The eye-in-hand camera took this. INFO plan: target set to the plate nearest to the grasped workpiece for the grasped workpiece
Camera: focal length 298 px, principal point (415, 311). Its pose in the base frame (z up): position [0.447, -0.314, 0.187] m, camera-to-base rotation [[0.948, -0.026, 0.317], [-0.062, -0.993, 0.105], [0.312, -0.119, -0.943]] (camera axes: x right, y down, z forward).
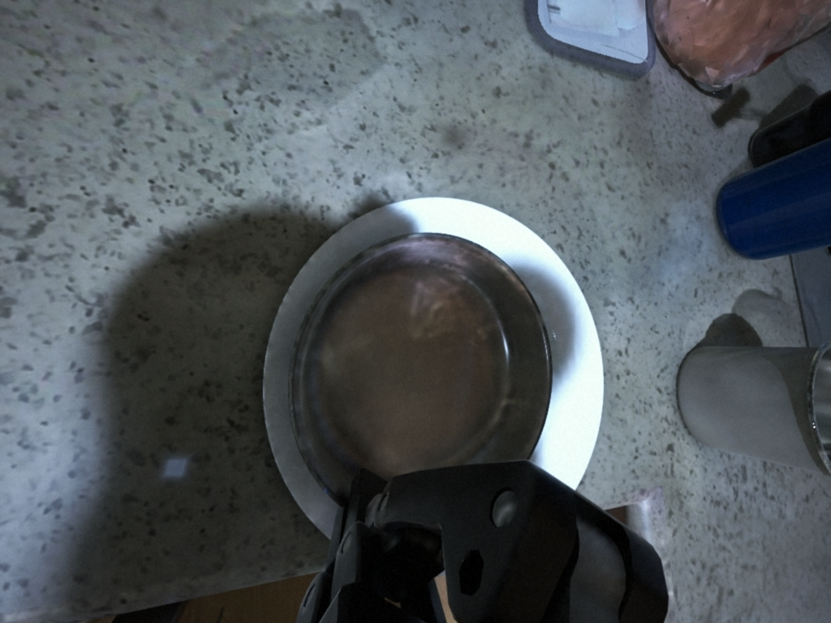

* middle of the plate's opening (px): (465, 372)
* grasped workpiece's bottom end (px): (421, 368)
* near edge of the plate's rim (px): (280, 340)
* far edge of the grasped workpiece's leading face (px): (504, 382)
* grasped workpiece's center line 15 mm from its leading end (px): (434, 372)
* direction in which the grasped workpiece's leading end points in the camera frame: [-0.40, 0.06, 0.92]
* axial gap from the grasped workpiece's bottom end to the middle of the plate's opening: 11 mm
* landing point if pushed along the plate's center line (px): (415, 367)
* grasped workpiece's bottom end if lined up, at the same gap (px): (474, 374)
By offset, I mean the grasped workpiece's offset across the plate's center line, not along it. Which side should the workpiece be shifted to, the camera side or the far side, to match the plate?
The far side, 32 mm.
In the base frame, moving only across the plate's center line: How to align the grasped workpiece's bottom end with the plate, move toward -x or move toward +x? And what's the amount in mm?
32 mm +x
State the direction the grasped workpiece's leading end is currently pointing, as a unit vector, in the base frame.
[-0.09, 0.06, -0.99]
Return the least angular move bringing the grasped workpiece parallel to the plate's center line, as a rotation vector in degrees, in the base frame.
[-3, -5, 0]
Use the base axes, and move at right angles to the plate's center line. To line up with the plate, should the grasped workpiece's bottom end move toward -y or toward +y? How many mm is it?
6 mm -y
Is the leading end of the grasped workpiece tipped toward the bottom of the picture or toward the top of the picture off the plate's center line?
up
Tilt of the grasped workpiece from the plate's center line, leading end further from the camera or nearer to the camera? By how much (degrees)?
6° nearer
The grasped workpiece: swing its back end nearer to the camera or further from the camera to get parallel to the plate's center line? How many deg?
6° nearer
